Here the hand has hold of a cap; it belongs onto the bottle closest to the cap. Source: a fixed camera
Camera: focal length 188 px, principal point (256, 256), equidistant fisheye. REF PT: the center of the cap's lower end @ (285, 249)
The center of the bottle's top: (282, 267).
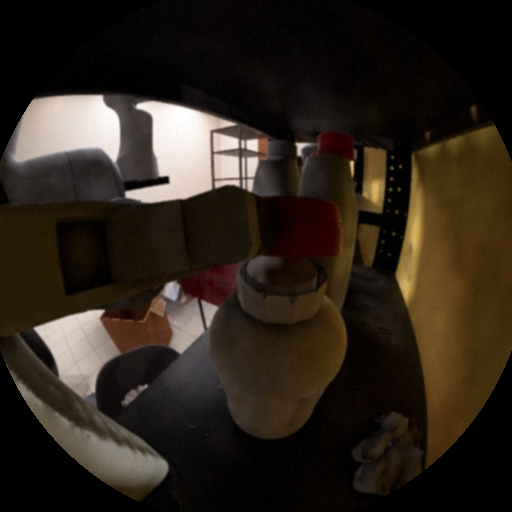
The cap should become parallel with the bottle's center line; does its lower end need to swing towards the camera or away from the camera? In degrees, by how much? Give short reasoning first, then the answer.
If it were straight, the cap would be seen about 69° from end-on
It's seen about 84° from end-on
Its back end leans 84 - 69 = 15° away from the camera, so its lower end points towards the camera
=> Away, 15°
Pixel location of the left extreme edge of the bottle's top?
(246, 265)
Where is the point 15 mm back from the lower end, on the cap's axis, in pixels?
(287, 212)
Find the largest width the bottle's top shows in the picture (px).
71 px
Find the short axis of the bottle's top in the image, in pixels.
33 px
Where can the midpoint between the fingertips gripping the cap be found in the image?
(294, 223)
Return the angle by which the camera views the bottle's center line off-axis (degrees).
63°
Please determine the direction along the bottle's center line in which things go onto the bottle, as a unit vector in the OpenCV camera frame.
[0.02, 0.92, 0.40]
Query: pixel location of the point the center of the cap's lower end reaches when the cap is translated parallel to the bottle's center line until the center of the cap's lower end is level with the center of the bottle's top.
(284, 269)
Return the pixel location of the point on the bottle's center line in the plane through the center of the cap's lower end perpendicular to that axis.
(283, 247)
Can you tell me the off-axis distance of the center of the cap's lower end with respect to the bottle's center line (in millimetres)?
2.4 mm
